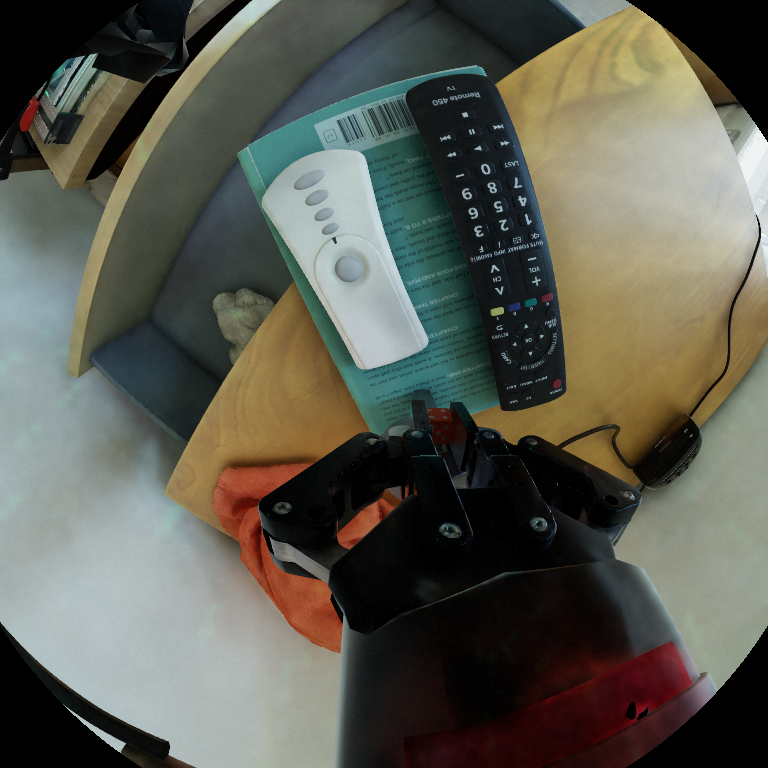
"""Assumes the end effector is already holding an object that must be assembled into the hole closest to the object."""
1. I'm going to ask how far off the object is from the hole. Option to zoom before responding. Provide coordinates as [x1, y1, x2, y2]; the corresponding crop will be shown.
[390, 390, 490, 490]
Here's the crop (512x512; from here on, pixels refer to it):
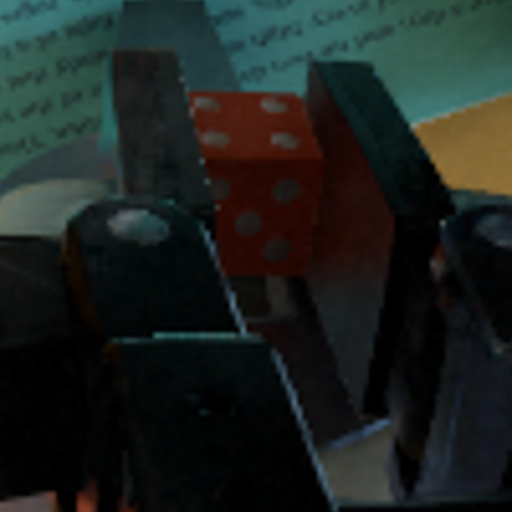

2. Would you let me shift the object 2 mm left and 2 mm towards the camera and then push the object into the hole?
Not yet. Swing the object's tail end 4 degrees left and 6 degrees towards the camera, pivoting on its leading end. Then make that move, and slide it straight in.

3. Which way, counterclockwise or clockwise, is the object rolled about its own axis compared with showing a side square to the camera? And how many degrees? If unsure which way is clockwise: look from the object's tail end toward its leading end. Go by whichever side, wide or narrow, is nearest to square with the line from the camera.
counterclockwise, 13 degrees

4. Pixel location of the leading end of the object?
(228, 239)

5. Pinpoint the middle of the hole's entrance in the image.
(208, 268)

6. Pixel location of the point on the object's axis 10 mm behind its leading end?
(240, 161)

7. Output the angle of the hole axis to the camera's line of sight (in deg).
50 degrees

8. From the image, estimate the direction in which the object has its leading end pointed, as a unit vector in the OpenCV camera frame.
[-0.04, 0.91, 0.42]

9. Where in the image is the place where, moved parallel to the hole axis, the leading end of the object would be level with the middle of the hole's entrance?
(227, 259)

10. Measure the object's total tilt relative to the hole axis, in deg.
7 degrees
